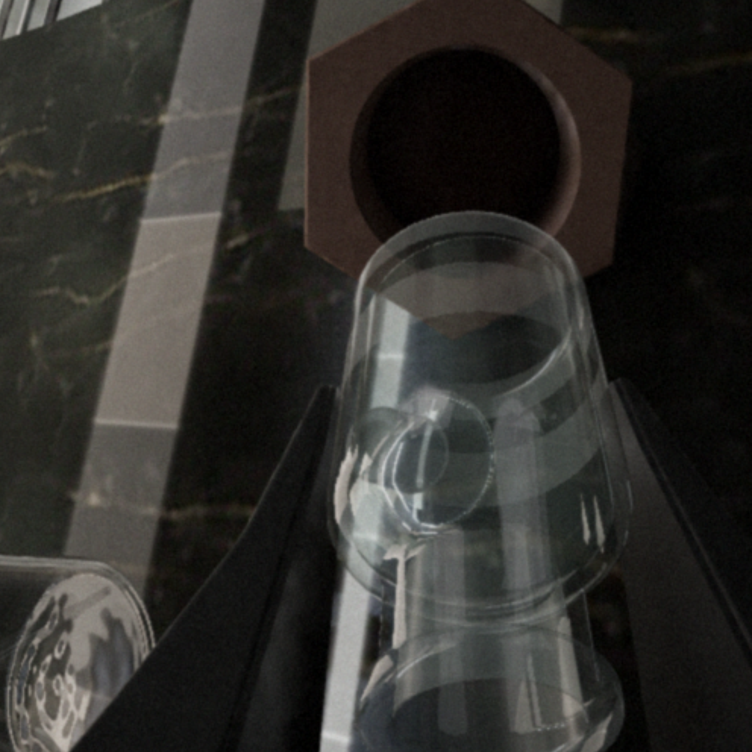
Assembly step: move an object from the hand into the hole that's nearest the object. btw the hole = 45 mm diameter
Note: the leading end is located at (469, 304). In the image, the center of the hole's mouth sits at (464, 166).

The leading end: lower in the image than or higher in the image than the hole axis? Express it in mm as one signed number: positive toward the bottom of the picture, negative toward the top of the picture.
25.1

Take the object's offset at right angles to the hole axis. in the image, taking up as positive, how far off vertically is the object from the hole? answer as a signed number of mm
-25.1 mm

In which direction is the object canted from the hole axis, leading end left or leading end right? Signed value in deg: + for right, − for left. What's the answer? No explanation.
-1

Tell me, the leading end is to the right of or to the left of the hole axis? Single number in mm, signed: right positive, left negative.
0.9

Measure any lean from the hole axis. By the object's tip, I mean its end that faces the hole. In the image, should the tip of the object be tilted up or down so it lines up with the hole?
down

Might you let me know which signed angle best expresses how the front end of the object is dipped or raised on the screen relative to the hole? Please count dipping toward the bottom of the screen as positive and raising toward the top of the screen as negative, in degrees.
-22°

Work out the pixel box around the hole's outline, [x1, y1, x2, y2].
[349, 44, 580, 278]

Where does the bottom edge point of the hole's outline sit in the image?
(464, 278)

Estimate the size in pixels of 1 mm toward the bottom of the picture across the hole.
5.2

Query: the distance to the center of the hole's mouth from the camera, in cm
16.5 cm

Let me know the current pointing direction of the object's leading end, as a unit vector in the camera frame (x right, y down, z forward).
[-0.01, -0.62, 0.79]

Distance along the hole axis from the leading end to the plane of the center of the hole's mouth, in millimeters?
Unclear from nearly end-on: roughly 5 to 23 mm. A look from the side would help.

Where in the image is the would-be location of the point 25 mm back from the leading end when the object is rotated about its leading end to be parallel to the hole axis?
(472, 344)

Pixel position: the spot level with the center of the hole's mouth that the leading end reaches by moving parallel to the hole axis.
(468, 291)
